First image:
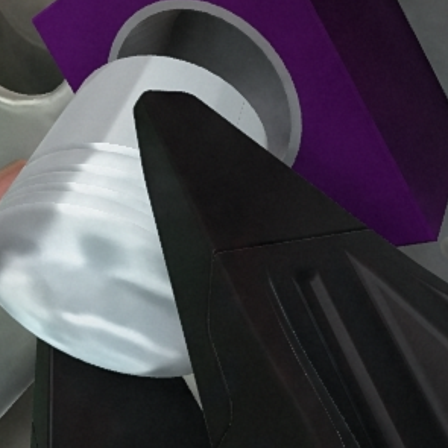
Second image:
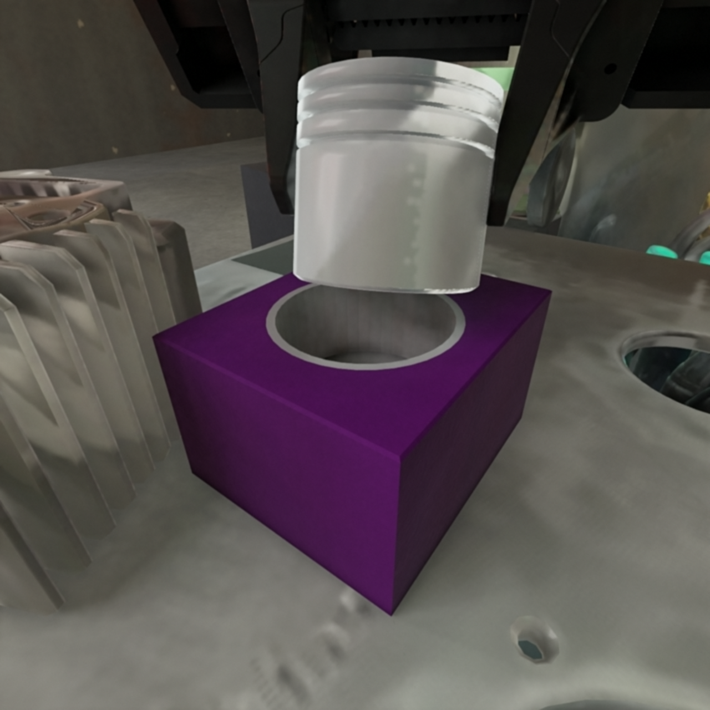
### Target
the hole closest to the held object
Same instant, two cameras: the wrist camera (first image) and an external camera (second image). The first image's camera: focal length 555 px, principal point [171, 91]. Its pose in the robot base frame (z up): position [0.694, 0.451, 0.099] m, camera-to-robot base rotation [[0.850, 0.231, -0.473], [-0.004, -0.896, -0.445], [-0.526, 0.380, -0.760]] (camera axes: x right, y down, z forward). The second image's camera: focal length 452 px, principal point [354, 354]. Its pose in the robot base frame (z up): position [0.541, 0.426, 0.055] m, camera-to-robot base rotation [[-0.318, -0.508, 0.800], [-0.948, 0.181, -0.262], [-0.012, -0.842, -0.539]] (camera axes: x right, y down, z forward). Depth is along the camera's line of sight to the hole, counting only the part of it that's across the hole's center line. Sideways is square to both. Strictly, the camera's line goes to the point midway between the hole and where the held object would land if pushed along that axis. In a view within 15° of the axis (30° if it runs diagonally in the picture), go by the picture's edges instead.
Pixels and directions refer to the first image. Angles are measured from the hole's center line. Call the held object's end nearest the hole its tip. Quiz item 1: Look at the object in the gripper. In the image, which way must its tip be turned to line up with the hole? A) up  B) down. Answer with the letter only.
B
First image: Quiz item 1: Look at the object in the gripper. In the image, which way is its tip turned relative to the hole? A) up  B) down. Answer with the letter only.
A
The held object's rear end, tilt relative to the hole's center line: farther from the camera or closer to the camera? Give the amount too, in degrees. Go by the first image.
Closer, 3°
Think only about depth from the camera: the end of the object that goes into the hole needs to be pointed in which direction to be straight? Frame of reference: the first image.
Toward the camera
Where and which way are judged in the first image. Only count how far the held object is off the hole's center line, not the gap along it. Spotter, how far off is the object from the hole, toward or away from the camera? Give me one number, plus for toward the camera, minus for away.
-4 mm
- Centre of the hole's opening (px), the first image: [194, 106]
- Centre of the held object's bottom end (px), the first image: [167, 139]
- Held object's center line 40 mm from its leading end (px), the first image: [100, 294]
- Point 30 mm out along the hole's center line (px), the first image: [115, 171]
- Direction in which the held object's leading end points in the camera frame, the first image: [0.27, -0.57, 0.77]
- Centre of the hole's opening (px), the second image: [365, 314]
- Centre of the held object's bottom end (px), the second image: [384, 281]
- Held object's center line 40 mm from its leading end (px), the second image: [398, 101]
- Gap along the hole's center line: 9 mm
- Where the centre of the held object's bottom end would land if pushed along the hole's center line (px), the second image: [384, 314]
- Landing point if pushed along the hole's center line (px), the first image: [188, 122]
